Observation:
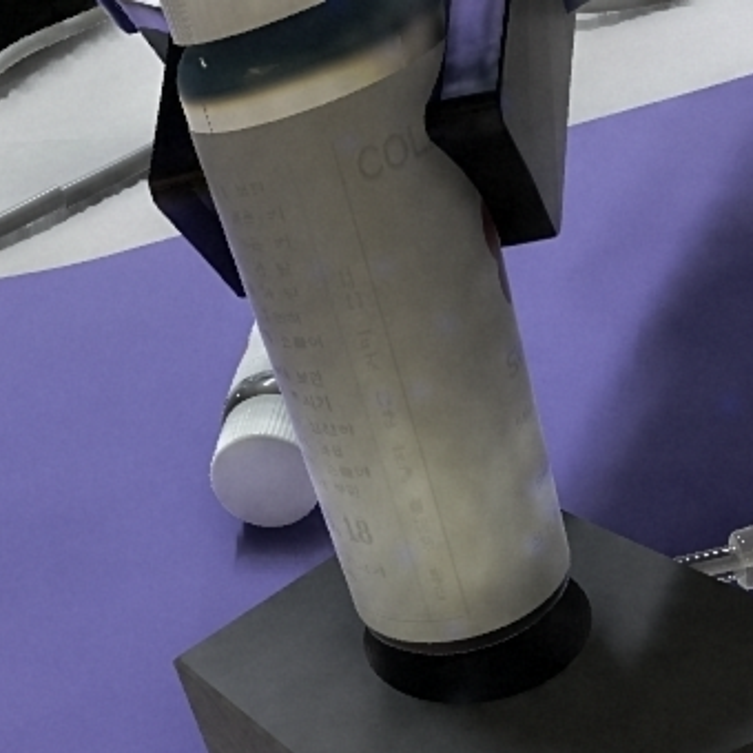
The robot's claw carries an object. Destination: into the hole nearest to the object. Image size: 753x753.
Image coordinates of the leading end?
(465, 595)

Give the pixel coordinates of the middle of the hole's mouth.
(474, 625)

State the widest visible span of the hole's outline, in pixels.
231

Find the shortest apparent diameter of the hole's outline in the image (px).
145

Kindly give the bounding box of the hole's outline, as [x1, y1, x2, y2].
[363, 555, 591, 703]

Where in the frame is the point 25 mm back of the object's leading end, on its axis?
(408, 399)

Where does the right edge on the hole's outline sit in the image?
(590, 604)

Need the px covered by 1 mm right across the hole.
8.9

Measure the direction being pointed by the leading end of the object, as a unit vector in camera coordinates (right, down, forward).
[0.35, 0.77, 0.53]

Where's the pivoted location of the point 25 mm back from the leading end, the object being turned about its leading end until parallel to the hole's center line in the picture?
(429, 403)

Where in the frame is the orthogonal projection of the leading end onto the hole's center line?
(468, 592)

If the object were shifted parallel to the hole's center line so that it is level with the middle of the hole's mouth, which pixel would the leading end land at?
(471, 627)

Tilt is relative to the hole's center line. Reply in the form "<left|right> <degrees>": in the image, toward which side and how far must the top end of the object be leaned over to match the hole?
right 4

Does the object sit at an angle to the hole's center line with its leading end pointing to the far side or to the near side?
Near side

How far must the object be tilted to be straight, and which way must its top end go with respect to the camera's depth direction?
4 degrees, top end toward the camera
